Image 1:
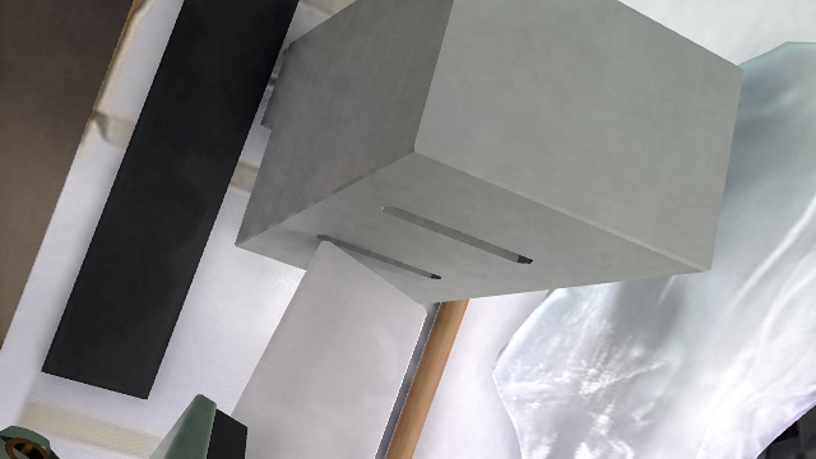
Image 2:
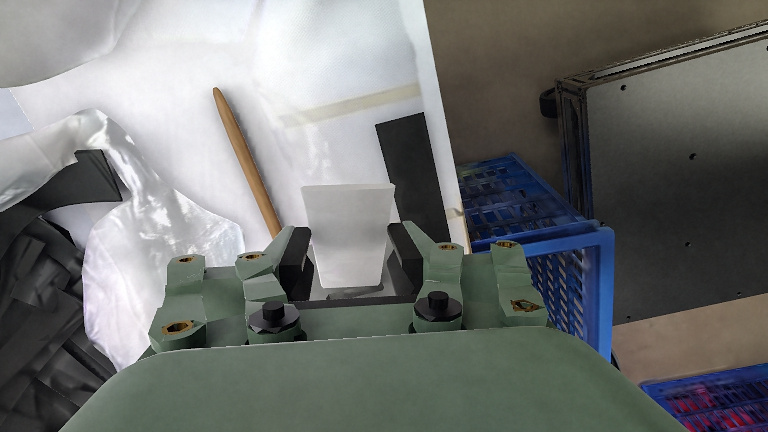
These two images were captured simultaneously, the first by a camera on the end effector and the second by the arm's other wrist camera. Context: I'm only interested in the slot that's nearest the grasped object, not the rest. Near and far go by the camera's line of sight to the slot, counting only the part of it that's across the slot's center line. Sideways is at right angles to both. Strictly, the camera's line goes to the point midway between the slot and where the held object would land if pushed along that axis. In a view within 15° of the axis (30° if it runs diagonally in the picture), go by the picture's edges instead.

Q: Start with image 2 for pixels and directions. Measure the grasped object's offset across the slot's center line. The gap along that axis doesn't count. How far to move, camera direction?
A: 3 mm toward the camera.
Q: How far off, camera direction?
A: 3 mm too far from the camera.
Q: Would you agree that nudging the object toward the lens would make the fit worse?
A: No
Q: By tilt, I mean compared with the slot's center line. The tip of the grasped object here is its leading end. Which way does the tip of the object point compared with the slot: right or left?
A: Left
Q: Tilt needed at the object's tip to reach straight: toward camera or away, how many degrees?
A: Toward, 27°
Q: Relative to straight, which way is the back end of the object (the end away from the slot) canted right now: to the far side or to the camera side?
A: Camera side
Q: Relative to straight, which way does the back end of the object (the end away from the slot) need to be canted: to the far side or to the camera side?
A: Far side
